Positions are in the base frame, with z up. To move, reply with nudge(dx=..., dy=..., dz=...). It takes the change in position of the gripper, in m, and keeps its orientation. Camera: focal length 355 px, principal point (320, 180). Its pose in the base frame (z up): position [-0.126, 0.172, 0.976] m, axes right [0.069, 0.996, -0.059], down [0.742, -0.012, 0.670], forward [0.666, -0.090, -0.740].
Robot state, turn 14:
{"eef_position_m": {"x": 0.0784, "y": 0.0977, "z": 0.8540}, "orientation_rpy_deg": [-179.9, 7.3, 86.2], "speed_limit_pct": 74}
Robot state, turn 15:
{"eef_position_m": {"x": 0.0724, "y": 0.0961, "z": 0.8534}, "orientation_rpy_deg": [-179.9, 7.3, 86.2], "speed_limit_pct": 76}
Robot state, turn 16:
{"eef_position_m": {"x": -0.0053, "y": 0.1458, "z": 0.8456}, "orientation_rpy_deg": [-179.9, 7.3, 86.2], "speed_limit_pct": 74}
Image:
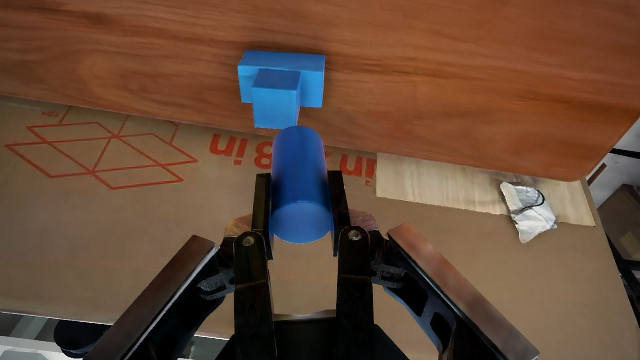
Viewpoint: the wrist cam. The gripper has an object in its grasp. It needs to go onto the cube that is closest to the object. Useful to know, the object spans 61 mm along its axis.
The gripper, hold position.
nudge(dx=0.0000, dy=0.0000, dz=0.0000)

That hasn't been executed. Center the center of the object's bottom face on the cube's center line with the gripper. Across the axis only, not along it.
nudge(dx=-0.0049, dy=-0.0186, dz=0.0000)

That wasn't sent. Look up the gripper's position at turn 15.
{"x": 0.0724, "y": 0.0961, "z": 0.8534}
